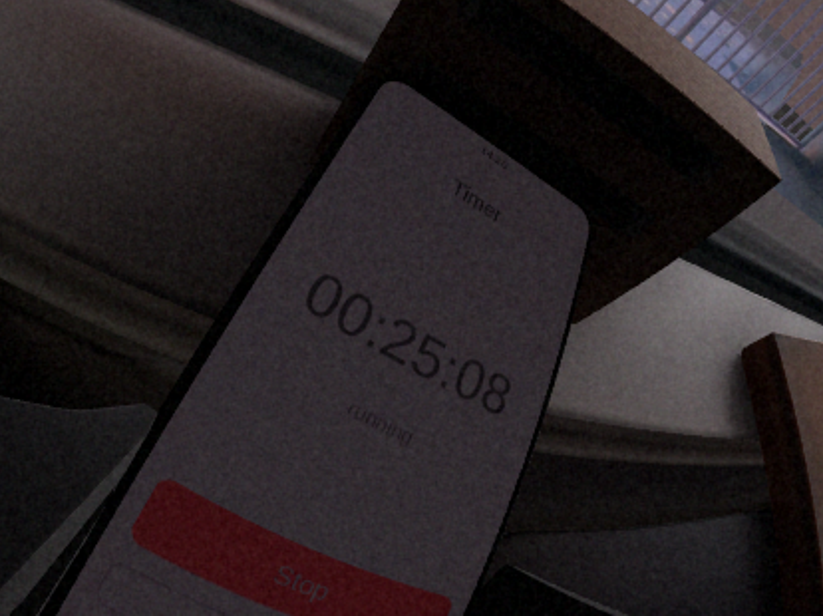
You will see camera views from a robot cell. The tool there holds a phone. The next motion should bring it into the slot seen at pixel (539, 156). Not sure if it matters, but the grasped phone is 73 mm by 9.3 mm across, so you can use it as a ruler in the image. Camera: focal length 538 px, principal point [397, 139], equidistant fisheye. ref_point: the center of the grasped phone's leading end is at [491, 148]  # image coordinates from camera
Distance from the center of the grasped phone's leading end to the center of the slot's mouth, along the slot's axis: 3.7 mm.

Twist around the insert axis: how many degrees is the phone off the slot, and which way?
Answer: 3°, clockwise
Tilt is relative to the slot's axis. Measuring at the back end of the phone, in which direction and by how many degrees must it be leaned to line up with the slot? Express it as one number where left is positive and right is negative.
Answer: -5°
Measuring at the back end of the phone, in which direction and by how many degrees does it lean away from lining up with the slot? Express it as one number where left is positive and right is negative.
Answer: +5°
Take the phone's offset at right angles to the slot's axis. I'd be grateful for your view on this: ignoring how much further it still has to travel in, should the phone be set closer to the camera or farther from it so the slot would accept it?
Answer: farther
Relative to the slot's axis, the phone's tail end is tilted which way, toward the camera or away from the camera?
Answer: away
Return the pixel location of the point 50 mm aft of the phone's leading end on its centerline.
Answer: [424, 308]
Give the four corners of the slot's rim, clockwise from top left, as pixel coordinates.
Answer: [435, 68], [648, 212], [623, 231], [416, 96]
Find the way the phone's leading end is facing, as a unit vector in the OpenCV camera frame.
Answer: [0.39, -0.68, 0.62]
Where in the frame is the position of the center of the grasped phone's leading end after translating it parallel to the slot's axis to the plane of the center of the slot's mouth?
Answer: [493, 140]
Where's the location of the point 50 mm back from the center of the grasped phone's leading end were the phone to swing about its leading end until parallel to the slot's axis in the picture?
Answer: [446, 295]
